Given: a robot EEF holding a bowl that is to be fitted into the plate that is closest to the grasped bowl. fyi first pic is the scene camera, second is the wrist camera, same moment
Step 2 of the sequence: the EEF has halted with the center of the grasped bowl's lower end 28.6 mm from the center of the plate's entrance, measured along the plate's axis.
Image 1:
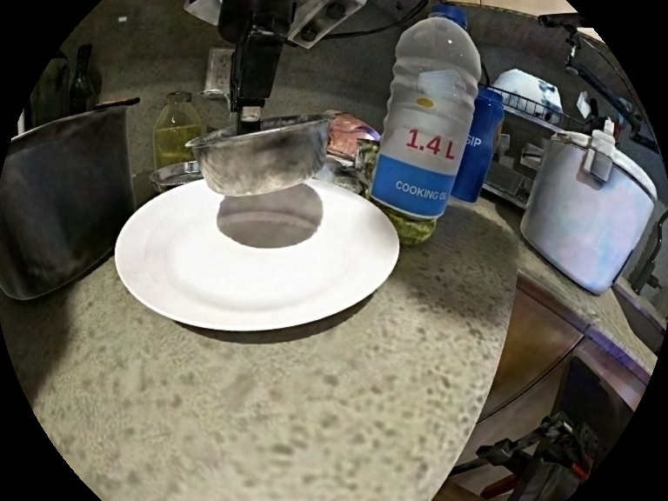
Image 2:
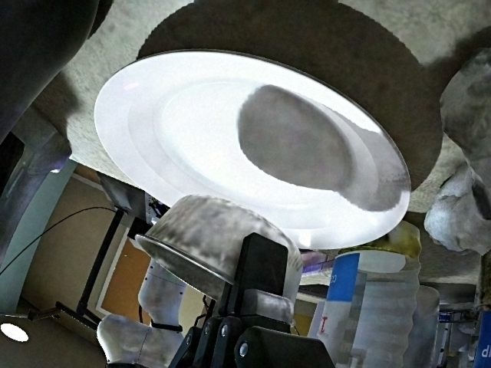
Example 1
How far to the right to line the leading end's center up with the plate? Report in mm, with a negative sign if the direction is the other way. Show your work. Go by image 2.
Leading end at [240, 234], plate at [237, 193]
Gap along the axis ≈ 28.6 mm
Pushed straight in, it lands at [252, 197]
Its miss has a component of 15.2 px to the right
Scale that way ≈ 1.4 px/mm
Offset = 15.2 / 1.4 = 10.9 mm
Answer: -10.9

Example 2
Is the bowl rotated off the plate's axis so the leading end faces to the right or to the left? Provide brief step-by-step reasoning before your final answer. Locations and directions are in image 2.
Leading end at [240, 234]
30 mm back along its center line: [218, 273]
If it were straight, that would be at [226, 277]
The difference has a component of 8.7 px to the left
At about 1.57 px/mm, that's 8.7 / 1.57 = 5.5 mm
Its back end leans asin(5.5 / 30) = 11° that way, so its leading end points to the right
Answer: right

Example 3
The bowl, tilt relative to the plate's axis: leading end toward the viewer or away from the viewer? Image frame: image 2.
away
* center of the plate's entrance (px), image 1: [255, 211]
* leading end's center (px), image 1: [266, 175]
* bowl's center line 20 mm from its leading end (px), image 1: [262, 151]
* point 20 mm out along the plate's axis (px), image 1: [255, 188]
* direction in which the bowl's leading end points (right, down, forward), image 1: [0.05, 0.80, 0.60]
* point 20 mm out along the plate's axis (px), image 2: [228, 218]
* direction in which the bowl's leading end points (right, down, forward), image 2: [0.44, -0.73, 0.52]
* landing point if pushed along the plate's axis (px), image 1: [265, 207]

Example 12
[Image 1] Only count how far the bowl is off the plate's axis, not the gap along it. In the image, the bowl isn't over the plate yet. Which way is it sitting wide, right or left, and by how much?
Right, 8.4 mm

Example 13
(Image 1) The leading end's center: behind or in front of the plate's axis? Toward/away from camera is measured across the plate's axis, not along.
behind

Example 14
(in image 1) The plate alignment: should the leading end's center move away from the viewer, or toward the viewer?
toward
